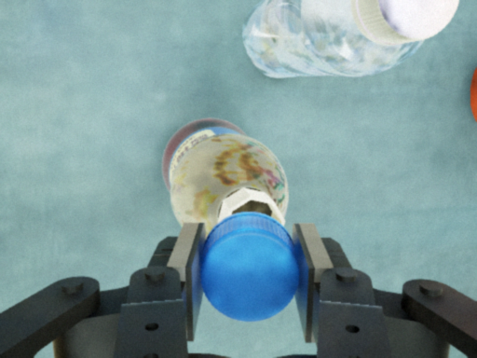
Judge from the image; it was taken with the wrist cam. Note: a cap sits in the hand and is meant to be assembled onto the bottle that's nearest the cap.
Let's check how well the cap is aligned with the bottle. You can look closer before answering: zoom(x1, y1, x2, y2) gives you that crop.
zoom(160, 130, 350, 320)
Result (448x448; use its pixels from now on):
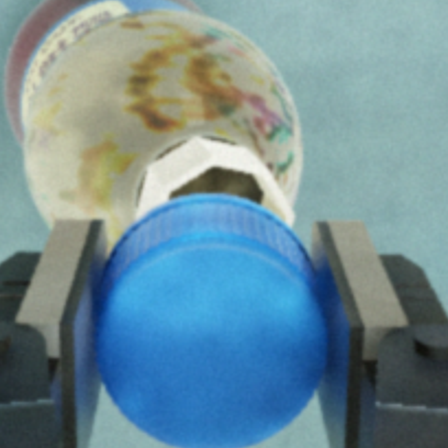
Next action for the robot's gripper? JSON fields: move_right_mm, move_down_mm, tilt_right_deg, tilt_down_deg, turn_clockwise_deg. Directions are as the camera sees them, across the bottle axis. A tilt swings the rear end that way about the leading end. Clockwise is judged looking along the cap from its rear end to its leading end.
{"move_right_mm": 8.4, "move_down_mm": -0.4, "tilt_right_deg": 11, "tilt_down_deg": 1, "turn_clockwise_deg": 0}
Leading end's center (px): (208, 297)
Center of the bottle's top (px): (221, 229)
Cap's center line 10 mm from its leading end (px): (210, 324)
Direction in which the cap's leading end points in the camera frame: [0.00, -0.20, 0.98]
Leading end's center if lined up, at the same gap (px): (266, 290)
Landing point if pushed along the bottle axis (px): (172, 234)
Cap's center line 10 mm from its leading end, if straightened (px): (224, 324)
